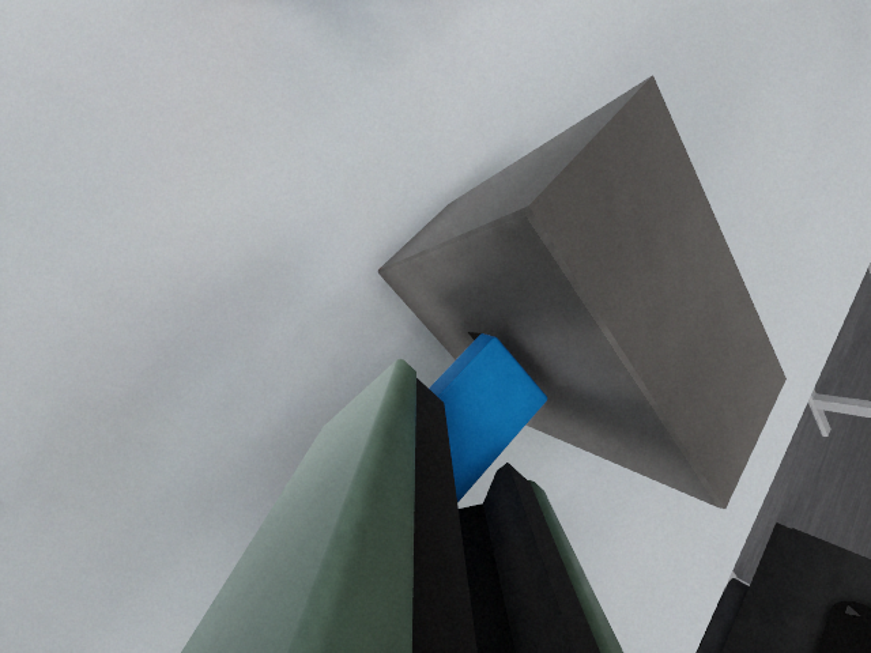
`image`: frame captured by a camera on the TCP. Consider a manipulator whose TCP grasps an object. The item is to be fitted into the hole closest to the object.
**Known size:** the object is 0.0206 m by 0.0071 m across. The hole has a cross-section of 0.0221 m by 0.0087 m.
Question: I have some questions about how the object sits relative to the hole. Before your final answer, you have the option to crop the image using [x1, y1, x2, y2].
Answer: [380, 220, 620, 460]
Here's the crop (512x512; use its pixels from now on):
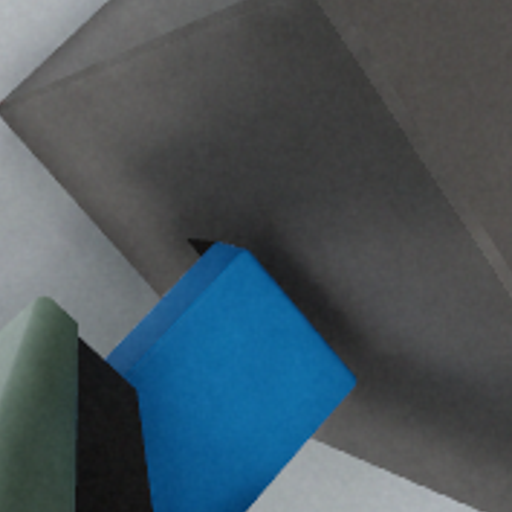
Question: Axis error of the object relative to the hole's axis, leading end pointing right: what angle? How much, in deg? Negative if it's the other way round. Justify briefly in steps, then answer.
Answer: Leading end at (288, 309)
20 mm back along its center line: (161, 450)
If it were straight, that would be at (172, 458)
The difference has a component of 13.2 px left
At about 10.23 px/mm, that's 13.2 / 10.23 = 1.3 mm
Its back end leans asin(1.3 / 20) = 4° that way, so its leading end points right
Answer: 4
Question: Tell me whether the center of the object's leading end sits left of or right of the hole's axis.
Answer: Right
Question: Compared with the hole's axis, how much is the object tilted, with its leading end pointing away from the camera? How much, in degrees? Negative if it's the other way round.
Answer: -7
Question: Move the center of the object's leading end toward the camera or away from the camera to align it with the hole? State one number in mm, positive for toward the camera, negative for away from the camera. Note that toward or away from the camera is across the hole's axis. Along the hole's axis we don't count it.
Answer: -14.7
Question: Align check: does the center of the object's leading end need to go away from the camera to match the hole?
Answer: Yes
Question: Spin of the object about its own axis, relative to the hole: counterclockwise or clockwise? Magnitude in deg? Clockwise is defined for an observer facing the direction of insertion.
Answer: Counterclockwise, 2 deg
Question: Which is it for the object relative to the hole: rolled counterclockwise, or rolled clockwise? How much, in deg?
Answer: Counterclockwise, 2 deg
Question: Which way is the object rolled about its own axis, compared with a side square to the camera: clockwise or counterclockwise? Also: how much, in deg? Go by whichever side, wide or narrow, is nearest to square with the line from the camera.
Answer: Clockwise, 31 deg
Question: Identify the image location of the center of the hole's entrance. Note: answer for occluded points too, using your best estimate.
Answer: (253, 300)
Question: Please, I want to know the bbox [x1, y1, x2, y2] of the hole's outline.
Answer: [185, 238, 322, 363]
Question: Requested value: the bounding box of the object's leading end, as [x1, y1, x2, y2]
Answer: [216, 238, 362, 381]
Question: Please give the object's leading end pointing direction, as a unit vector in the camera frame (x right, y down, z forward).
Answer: [0.69, -0.70, 0.17]
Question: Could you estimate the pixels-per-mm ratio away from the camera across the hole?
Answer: 2.6
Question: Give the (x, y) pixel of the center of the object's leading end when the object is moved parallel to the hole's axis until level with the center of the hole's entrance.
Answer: (307, 285)
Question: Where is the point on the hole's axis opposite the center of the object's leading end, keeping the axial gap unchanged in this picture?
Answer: (237, 321)
